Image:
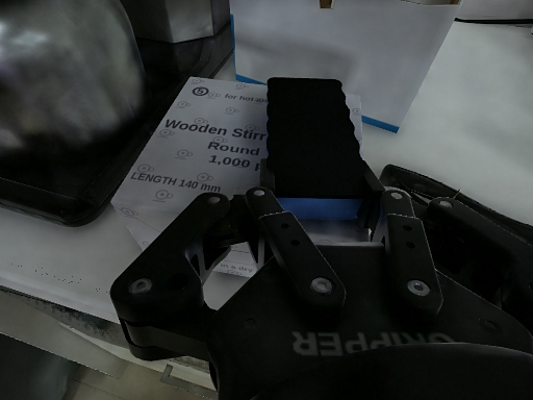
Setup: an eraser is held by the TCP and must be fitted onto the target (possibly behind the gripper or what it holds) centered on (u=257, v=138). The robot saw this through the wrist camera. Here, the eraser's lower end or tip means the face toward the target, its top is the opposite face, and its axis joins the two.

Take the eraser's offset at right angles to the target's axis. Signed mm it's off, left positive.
-32.9 mm

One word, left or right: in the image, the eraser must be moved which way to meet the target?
left

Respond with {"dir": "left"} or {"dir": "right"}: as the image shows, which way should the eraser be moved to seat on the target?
{"dir": "left"}

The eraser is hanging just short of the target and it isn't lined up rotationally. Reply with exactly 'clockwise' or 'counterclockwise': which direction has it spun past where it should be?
counterclockwise

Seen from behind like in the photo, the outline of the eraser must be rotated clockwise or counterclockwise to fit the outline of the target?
clockwise

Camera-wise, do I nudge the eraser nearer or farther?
farther

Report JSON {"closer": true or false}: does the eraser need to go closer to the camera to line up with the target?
{"closer": false}

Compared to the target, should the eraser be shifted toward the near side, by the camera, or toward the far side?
Toward the far side, 13.3 mm.
